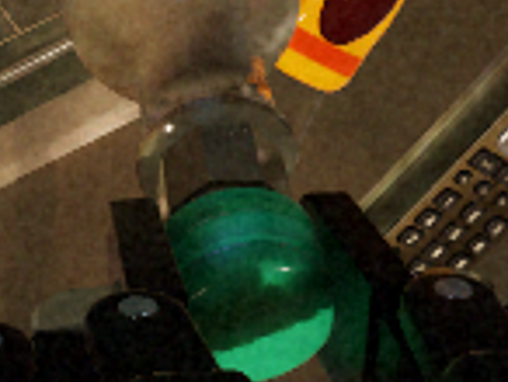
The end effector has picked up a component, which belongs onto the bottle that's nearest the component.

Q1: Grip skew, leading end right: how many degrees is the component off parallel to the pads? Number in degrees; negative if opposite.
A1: +1
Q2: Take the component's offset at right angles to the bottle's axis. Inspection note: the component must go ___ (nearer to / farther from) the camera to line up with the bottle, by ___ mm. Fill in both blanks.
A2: Nearer to, 3.1 mm
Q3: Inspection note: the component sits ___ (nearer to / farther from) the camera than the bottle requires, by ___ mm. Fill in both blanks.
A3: Farther from, 3.1 mm
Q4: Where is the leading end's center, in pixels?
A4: [233, 249]
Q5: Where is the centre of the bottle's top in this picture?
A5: [230, 229]
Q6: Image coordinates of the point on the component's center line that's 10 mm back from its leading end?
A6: [243, 296]
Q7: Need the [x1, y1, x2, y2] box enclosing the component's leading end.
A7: [149, 184, 316, 308]
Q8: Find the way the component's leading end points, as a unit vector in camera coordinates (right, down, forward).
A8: [0.01, -0.59, 0.81]
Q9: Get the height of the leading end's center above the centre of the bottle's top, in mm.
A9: 1.3
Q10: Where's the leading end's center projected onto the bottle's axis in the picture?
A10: [231, 235]
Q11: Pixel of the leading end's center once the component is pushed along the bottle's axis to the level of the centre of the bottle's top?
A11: [232, 243]
